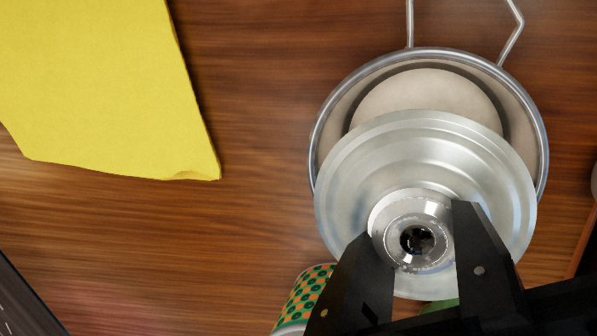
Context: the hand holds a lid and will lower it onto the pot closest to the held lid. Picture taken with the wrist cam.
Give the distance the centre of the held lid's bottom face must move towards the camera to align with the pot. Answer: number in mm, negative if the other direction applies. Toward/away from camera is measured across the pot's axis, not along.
15

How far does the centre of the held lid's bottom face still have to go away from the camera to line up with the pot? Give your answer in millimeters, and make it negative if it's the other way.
-15

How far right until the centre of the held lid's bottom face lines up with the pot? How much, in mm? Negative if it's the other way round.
1

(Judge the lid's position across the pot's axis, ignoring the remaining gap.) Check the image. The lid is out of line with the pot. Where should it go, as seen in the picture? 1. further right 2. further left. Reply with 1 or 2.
1

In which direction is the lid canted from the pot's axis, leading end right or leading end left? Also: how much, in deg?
right, 4 deg

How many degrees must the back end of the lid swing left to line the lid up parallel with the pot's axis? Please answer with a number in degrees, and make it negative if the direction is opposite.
-4

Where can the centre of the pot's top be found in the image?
(423, 181)

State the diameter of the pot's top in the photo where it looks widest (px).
244 px

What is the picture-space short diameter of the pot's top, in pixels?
224 px

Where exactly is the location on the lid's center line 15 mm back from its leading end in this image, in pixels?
(417, 239)

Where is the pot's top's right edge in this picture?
(548, 181)

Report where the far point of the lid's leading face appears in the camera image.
(419, 297)

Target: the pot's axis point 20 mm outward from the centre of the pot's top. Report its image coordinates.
(423, 204)

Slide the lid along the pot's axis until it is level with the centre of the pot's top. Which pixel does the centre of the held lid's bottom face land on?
(420, 211)

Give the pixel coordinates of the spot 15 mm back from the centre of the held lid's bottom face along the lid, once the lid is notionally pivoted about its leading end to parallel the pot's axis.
(419, 240)
